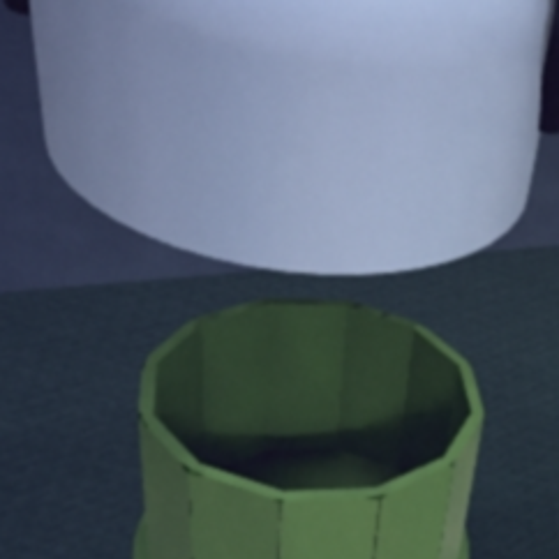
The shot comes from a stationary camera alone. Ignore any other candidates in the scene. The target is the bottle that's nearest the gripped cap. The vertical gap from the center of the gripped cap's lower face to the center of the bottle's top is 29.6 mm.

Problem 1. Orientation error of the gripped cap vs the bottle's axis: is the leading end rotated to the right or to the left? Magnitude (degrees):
0°
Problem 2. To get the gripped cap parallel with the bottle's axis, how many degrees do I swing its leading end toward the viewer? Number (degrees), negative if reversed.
1
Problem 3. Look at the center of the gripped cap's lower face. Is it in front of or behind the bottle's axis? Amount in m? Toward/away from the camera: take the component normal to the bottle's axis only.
0.000 m
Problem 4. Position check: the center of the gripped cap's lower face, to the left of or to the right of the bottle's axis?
Left
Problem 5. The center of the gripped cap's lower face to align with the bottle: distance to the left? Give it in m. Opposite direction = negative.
-0.003
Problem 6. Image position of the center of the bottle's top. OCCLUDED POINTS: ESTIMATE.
(319, 388)
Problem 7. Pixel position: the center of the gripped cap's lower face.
(305, 149)
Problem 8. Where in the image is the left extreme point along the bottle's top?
(136, 378)
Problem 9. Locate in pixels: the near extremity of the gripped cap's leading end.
(296, 274)
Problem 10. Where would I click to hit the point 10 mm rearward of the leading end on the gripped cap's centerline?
(309, 49)
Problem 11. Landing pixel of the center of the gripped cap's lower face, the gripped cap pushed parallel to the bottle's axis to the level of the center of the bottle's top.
(295, 389)
